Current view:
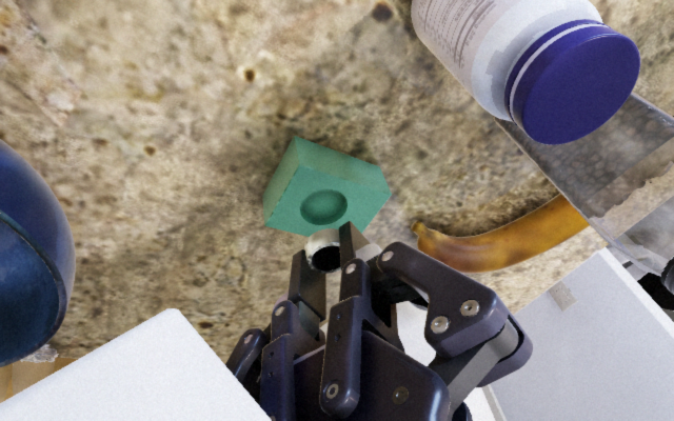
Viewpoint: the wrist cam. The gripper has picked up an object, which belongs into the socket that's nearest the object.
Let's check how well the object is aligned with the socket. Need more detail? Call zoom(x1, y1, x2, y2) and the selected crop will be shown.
zoom(250, 130, 400, 280)
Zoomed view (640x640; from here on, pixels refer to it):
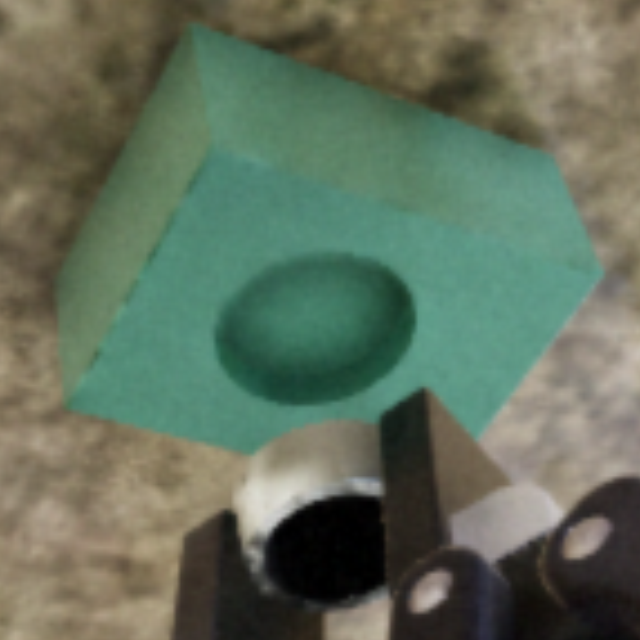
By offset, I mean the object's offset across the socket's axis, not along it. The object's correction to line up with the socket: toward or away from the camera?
Away
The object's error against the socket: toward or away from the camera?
Toward
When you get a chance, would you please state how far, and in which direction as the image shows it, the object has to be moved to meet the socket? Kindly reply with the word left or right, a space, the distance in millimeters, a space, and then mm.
right 3.1 mm
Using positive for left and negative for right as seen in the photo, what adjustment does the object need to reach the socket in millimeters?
-3.1 mm
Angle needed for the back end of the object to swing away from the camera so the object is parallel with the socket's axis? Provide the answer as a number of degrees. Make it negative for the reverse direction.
1
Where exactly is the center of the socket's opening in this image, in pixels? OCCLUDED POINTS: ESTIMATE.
(316, 331)
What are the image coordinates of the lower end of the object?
(327, 485)
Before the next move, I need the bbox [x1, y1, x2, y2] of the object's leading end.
[234, 418, 419, 549]
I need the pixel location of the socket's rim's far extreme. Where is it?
(331, 402)
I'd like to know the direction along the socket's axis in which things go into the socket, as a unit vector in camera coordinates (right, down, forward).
[-0.18, -0.67, 0.72]
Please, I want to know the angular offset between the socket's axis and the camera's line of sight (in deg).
43 deg
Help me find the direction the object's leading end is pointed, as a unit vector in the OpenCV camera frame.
[-0.17, -0.66, 0.73]
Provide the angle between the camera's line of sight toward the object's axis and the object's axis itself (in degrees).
47 deg
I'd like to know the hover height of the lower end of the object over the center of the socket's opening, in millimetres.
36.7 mm
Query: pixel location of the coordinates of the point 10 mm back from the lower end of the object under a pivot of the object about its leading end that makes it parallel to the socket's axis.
(340, 545)
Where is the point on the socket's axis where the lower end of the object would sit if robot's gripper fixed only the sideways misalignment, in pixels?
(359, 519)
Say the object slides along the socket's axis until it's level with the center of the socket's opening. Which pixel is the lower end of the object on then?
(287, 297)
